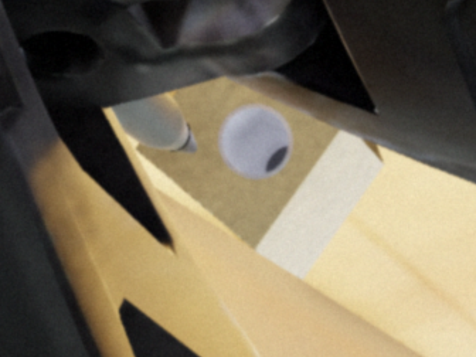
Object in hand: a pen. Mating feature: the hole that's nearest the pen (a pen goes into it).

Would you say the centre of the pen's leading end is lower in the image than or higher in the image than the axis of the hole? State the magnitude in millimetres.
lower, 5.9 mm
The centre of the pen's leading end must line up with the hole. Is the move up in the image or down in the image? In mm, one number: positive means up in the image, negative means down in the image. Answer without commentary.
5.9
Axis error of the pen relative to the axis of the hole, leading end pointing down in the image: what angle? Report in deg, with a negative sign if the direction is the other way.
0.9
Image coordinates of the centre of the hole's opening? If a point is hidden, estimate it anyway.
(254, 140)
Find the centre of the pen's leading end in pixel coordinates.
(191, 147)
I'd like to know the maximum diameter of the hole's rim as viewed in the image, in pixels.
68 px
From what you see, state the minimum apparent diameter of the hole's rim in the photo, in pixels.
66 px
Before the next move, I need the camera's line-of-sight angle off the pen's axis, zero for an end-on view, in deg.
24.8 degrees
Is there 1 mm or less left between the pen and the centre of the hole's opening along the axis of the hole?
no
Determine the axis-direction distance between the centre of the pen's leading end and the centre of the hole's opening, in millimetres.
21.3 mm
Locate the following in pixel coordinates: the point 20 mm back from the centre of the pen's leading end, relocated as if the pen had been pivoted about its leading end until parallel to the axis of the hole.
(152, 118)
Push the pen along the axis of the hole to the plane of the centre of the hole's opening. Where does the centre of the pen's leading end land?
(228, 174)
